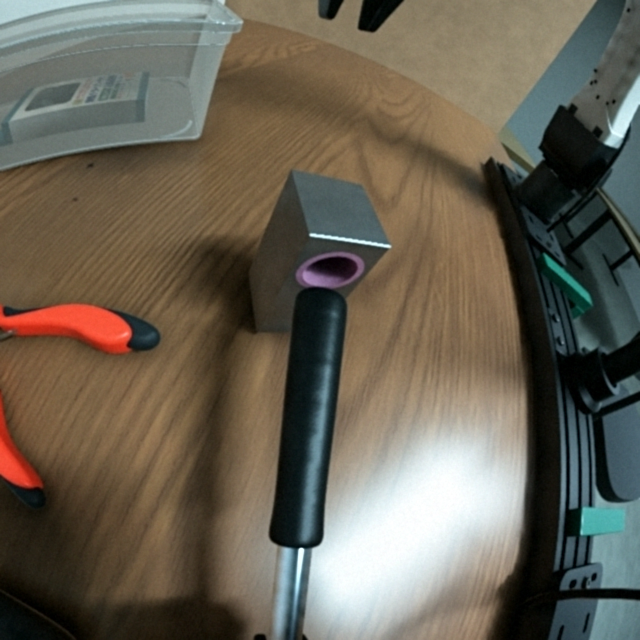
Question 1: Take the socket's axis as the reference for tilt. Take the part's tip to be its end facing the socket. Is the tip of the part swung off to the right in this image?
Yes.

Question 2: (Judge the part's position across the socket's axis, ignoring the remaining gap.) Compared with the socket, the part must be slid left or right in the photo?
Right

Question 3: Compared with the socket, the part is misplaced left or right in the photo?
Left

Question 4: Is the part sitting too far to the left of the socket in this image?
Yes

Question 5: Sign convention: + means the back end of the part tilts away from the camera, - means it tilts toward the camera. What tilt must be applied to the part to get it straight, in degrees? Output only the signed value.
+3

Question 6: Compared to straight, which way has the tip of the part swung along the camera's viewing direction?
Away from the camera

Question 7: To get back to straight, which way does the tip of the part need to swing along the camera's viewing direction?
Toward the camera
